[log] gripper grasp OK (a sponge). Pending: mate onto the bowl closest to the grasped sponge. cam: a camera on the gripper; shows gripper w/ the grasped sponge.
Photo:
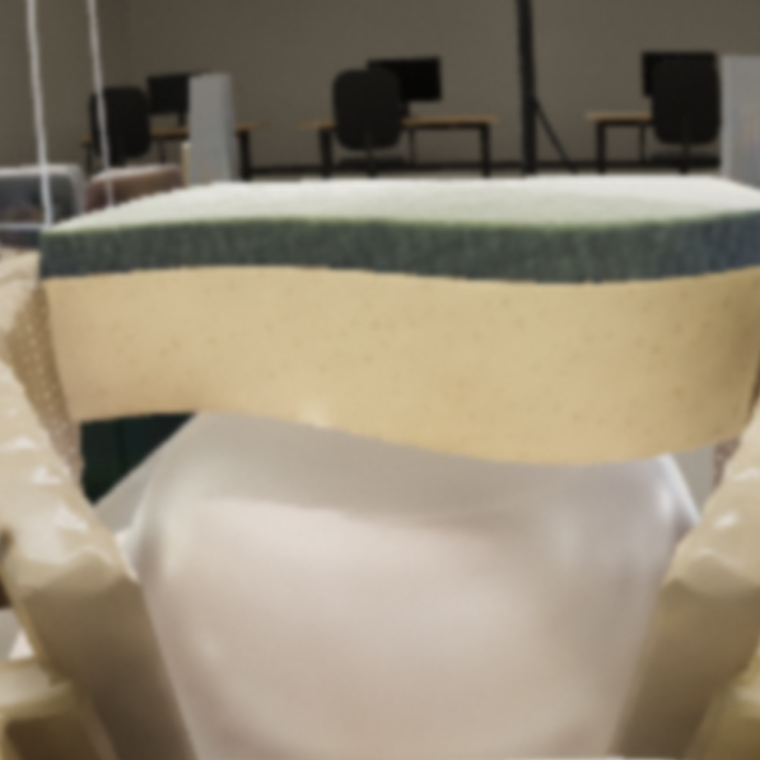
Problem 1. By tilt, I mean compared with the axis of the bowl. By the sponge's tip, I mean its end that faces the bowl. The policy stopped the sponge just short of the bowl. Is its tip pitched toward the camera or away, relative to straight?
Its tip is pitched toward the camera.
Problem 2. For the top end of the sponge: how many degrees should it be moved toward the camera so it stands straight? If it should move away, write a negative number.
+3°
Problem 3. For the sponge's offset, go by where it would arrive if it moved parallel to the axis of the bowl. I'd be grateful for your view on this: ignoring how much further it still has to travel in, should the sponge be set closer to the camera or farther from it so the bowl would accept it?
closer
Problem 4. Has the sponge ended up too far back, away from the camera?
Yes
